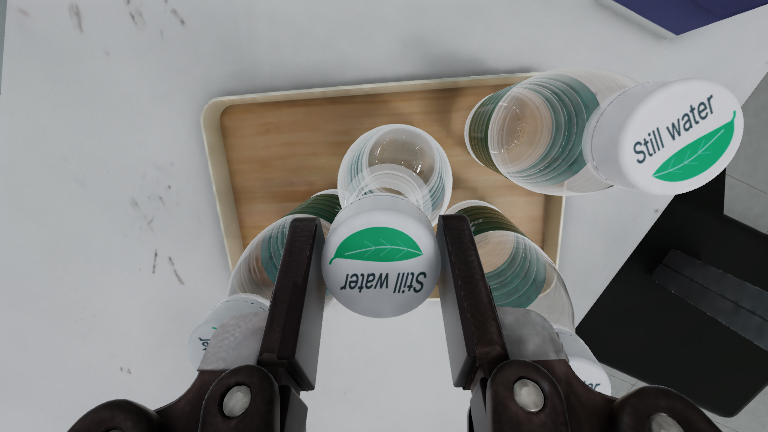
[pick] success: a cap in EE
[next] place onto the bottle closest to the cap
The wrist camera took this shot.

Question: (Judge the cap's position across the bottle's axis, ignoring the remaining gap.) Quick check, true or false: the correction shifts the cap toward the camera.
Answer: True
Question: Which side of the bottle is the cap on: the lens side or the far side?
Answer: the far side
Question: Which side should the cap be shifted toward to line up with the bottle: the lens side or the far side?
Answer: the lens side
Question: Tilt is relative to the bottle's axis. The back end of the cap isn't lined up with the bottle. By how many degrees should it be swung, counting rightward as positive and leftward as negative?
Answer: -5°
